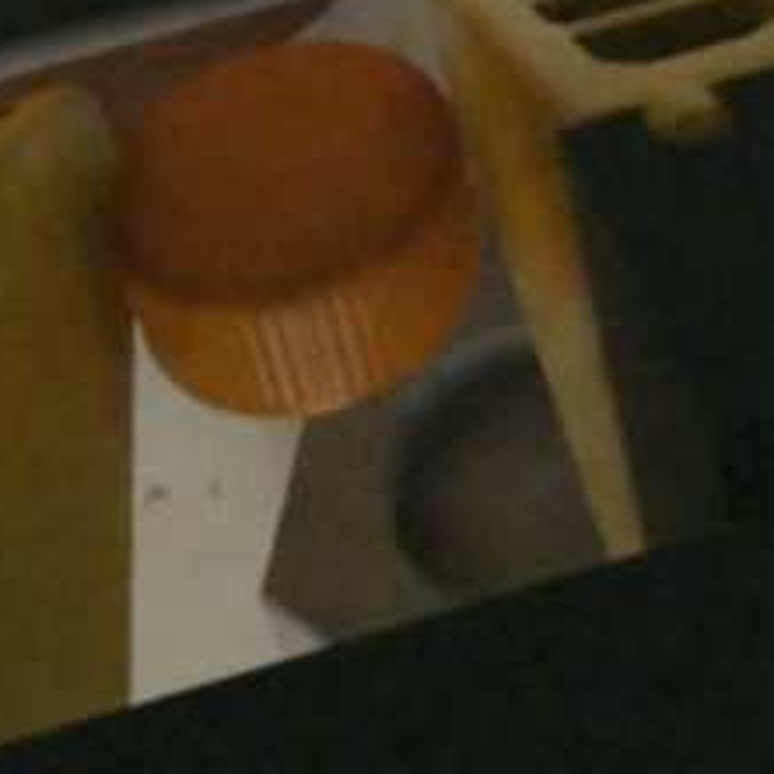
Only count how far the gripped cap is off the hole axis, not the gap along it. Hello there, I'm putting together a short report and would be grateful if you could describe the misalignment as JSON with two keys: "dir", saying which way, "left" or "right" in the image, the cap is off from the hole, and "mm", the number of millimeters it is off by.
{"dir": "left", "mm": 15.0}
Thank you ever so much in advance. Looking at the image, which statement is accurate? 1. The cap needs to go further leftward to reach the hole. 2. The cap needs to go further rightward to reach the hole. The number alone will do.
2
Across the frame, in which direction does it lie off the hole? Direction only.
left
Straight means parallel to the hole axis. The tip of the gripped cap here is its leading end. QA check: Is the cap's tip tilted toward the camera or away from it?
The tip is tilted 3° away from the camera.
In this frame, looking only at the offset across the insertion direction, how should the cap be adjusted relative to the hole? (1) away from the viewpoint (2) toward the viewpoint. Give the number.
1
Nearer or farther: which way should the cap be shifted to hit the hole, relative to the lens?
Farther
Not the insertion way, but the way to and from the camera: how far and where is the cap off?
1.0 mm too close to the camera
